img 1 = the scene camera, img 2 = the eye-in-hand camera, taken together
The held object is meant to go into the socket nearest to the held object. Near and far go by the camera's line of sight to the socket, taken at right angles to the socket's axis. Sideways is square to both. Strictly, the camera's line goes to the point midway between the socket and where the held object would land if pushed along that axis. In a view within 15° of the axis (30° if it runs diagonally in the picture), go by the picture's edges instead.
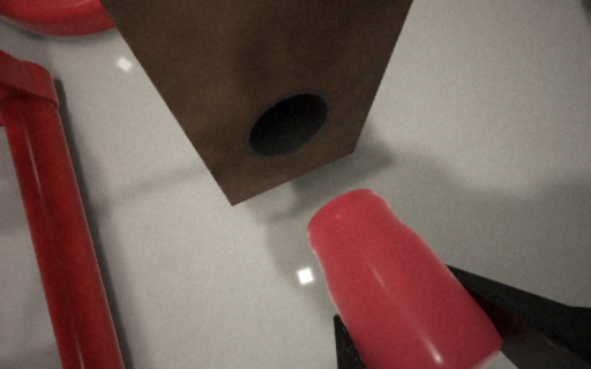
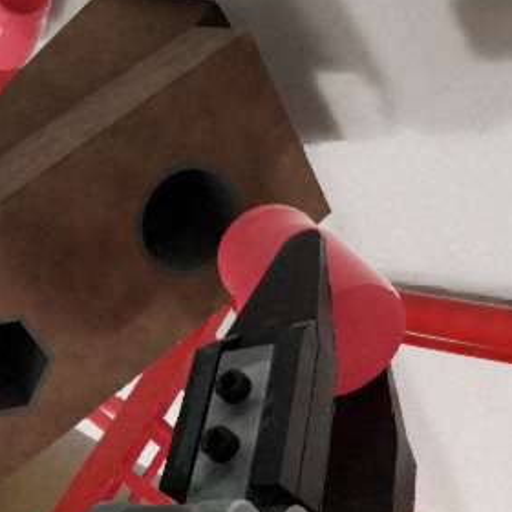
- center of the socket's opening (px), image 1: (289, 128)
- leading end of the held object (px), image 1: (342, 216)
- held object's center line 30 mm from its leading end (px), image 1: (409, 318)
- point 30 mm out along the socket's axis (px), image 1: (334, 203)
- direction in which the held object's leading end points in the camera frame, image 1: [-0.40, -0.70, 0.59]
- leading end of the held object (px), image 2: (265, 249)
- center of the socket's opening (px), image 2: (189, 220)
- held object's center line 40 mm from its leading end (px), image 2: (347, 341)
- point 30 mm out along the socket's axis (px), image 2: (251, 251)
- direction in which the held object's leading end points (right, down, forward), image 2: [-0.38, -0.26, 0.88]
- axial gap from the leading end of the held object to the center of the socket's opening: 34 mm
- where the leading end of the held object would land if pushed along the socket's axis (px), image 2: (193, 214)
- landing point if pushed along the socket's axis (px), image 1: (291, 130)

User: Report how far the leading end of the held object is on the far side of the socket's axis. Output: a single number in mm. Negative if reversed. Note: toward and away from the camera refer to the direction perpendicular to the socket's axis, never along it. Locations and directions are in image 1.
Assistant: +2

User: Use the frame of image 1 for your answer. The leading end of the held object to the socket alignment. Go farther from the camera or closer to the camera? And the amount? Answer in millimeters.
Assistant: closer, 2 mm

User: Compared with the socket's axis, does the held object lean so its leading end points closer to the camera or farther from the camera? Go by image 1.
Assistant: farther

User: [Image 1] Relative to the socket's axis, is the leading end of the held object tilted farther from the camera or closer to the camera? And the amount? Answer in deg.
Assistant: farther, 14°
